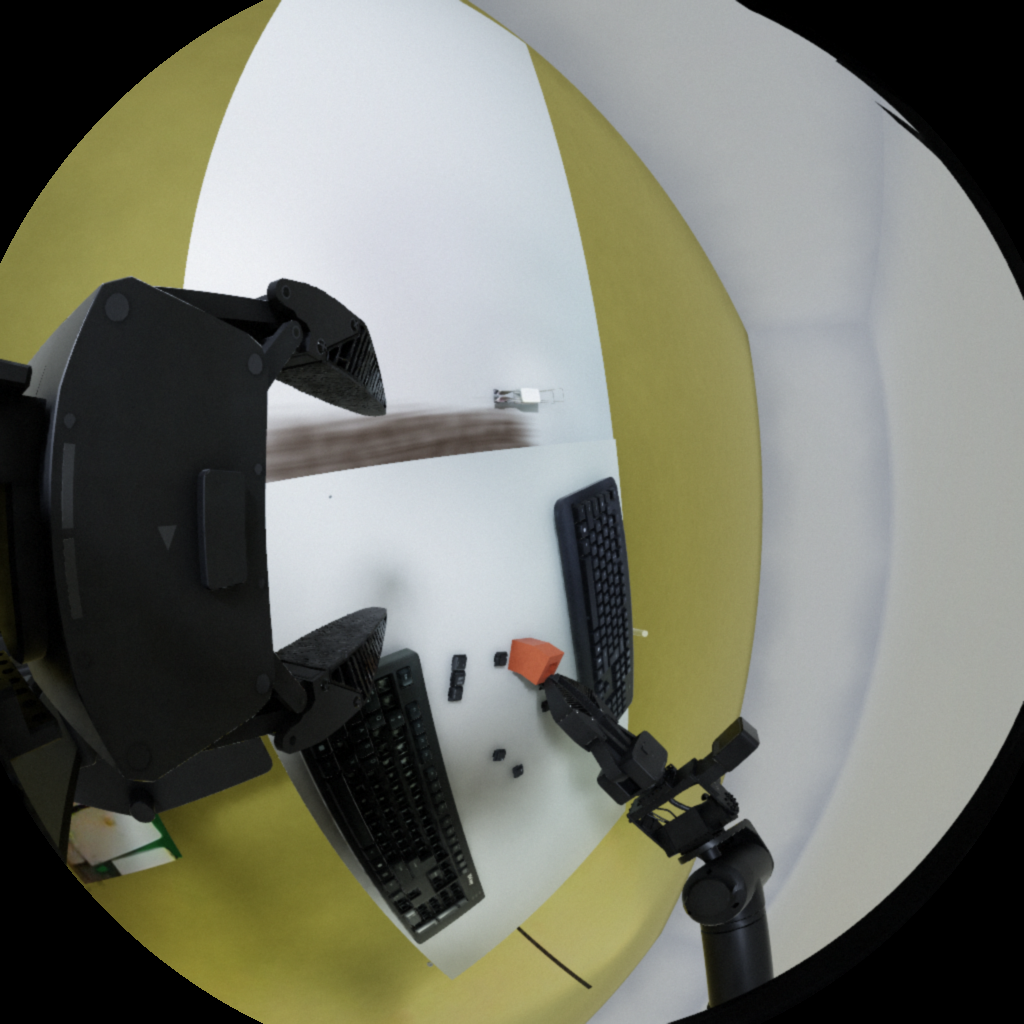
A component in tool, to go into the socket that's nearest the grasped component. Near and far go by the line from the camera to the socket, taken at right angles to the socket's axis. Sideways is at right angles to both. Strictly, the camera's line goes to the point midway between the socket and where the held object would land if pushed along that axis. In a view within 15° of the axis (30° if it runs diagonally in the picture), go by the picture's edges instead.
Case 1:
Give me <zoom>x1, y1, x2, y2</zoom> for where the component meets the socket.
<zoom>490, 620, 590, 720</zoom>
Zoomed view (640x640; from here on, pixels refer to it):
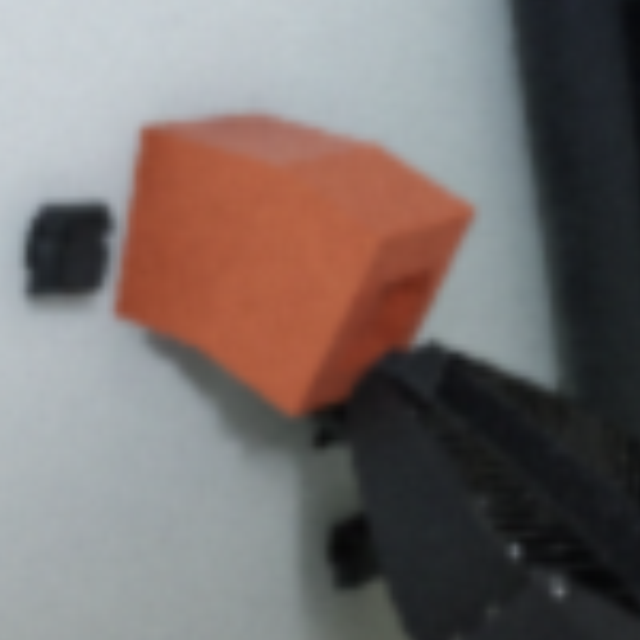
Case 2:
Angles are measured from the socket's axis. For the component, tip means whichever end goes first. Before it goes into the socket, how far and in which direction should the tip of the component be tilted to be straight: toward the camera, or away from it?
8° away from the camera
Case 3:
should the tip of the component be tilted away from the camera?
yes
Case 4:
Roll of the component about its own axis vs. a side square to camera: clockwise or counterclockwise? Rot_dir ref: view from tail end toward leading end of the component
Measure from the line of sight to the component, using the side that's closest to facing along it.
counterclockwise
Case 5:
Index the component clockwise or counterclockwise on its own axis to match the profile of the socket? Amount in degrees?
Unclear from this view: probably between 16° clockwise and 15° counterclockwise. A closer look or another angle would help.
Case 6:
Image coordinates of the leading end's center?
[373, 374]
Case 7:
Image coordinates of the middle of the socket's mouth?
[385, 320]
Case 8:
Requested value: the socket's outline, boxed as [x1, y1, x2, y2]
[335, 268, 434, 373]
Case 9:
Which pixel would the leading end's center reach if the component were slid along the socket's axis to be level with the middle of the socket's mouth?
[361, 365]
